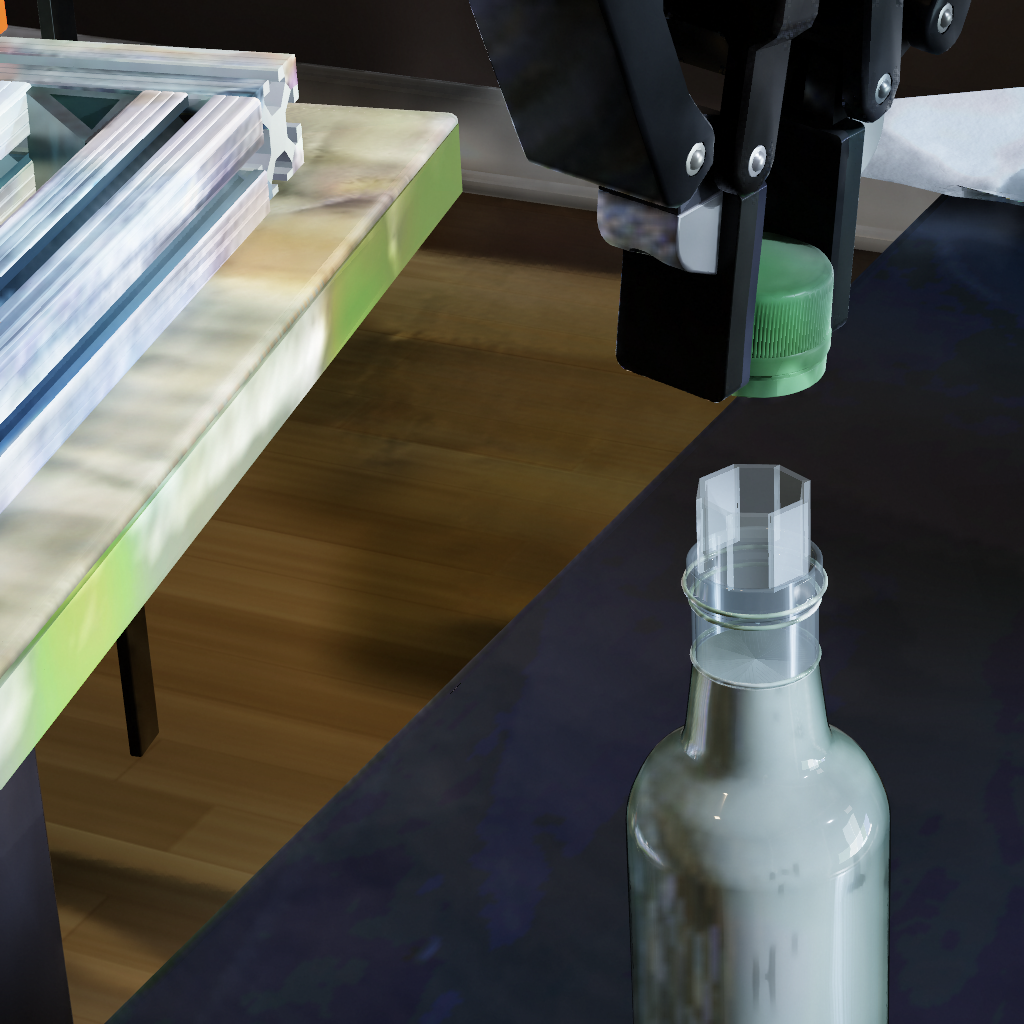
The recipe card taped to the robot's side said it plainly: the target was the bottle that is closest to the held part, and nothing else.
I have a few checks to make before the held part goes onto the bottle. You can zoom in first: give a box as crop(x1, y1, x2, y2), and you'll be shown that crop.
crop(540, 250, 910, 620)
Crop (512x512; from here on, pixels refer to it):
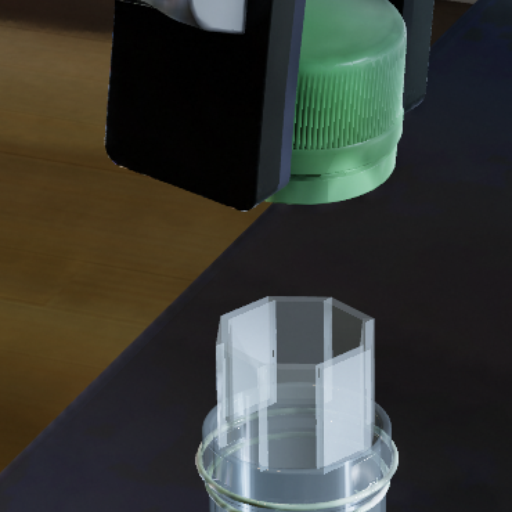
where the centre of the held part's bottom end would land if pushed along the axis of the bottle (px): [293, 376]
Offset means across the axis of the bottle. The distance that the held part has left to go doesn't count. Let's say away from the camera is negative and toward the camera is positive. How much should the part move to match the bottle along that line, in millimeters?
-11.7 mm
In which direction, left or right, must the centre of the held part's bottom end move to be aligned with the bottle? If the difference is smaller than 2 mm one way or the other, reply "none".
none
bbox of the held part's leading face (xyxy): [186, 108, 394, 205]
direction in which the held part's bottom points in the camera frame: [-0.02, 0.86, 0.51]
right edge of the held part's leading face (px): [395, 161]
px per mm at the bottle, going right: 8.0
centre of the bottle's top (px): [295, 332]
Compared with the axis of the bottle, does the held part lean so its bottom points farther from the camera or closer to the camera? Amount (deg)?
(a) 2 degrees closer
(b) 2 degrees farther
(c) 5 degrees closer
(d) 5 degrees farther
b
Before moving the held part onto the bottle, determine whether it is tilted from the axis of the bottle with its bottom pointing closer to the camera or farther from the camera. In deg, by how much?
farther, 2 degrees
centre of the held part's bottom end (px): [290, 156]
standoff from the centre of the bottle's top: 30.1 mm
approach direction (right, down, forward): [0.05, 0.88, 0.47]
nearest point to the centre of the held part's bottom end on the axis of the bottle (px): [292, 114]
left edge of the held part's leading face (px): [186, 150]
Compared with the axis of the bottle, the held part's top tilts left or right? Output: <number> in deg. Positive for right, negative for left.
4
